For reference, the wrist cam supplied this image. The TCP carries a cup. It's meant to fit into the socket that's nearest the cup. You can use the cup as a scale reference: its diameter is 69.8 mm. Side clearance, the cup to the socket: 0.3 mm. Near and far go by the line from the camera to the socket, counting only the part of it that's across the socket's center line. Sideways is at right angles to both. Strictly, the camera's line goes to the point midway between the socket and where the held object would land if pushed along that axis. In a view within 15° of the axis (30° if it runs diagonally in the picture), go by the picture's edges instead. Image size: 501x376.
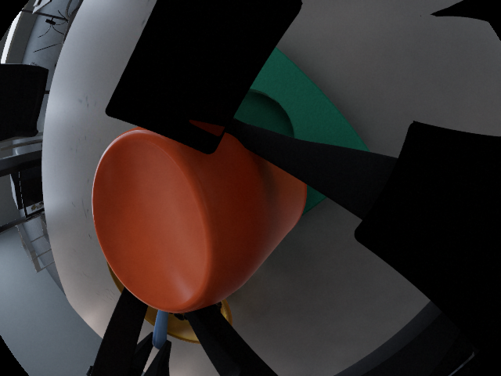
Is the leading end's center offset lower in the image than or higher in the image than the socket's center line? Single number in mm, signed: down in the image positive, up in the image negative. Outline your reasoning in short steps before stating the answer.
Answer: Leading end at x=249, y=190, socket at x=239, y=141
Gap along the axis ≈ 8.0 mm
Pushed straight in, it lands at x=252, y=187
Its miss has a component of 47.0 px down in the image
Scale that way ≈ 1.55 px/mm
Offset = 47.0 / 1.55 = 30.3 mm
=> +30.3

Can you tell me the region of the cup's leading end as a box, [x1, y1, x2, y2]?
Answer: [202, 134, 306, 243]

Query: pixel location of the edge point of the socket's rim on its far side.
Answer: x=197, y=166

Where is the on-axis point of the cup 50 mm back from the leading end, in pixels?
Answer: x=207, y=204

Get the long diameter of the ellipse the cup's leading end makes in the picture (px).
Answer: 110 px

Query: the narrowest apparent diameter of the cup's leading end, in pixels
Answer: 104 px

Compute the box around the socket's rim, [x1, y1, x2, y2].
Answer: [191, 88, 294, 194]

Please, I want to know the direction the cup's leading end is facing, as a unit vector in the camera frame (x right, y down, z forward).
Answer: [0.33, -0.10, 0.94]

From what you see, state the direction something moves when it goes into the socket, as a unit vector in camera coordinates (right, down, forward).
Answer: [0.25, -0.25, 0.94]

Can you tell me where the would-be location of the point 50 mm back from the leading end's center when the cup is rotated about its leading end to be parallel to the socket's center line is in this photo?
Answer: x=217, y=223
